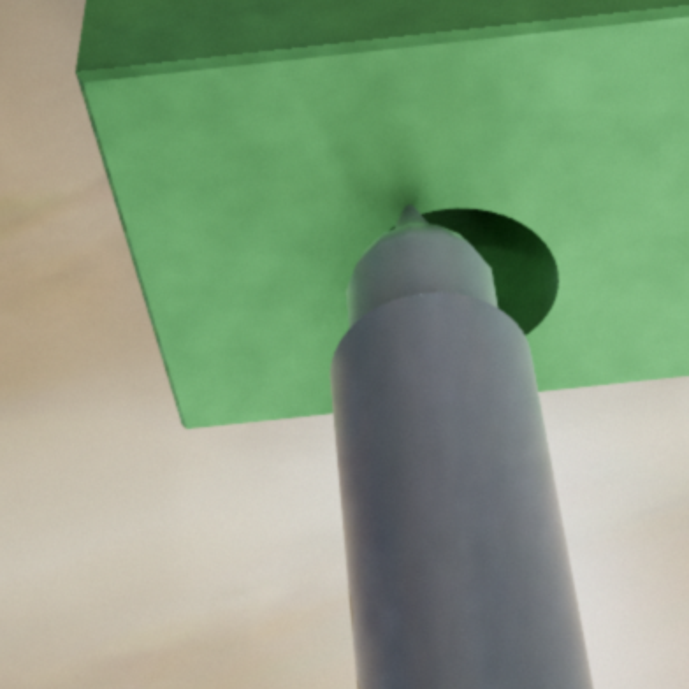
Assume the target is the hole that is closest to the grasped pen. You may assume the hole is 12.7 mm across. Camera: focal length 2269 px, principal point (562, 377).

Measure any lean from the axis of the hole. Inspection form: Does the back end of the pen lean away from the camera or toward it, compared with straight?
The back end leans 4° toward the camera.
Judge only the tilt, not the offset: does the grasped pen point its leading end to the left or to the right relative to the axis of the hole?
Left
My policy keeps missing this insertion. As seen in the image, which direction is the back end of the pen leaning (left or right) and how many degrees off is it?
Right, 4 degrees
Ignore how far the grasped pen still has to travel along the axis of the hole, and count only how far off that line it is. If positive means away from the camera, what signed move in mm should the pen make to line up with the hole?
+6.5 mm
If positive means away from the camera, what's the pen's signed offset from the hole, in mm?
-6.5 mm
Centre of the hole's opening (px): (458, 284)
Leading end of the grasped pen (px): (409, 210)
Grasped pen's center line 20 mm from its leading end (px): (439, 429)
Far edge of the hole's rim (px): (460, 355)
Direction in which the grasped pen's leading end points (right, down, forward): [-0.13, -0.66, 0.74]
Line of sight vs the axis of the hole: 43°
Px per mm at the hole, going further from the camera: 11.6
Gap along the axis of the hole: 0.2 mm
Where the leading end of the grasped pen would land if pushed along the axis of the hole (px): (409, 208)
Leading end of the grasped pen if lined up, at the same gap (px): (458, 286)
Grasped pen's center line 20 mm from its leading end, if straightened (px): (414, 448)
